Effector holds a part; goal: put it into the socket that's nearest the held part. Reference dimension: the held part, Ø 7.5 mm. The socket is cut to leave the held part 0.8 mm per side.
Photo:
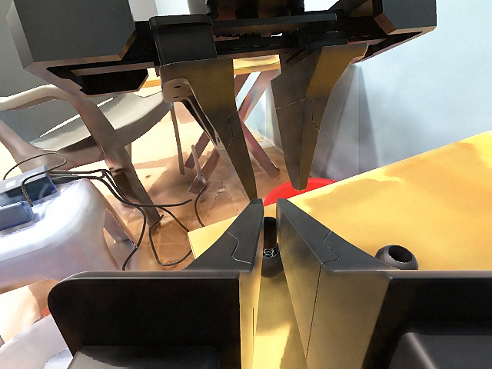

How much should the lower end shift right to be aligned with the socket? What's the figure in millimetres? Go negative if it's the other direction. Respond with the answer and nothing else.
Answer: 0.2

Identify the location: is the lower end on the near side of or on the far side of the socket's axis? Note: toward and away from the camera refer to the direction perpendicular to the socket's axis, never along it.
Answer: Near side

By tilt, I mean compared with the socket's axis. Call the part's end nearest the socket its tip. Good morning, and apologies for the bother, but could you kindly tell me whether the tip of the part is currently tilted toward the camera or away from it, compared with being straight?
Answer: Toward

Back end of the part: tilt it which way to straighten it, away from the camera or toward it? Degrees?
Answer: Toward the camera, 22.5°
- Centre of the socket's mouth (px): [269, 248]
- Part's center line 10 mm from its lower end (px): [268, 224]
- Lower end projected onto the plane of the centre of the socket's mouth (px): [268, 252]
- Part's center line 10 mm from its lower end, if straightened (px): [268, 229]
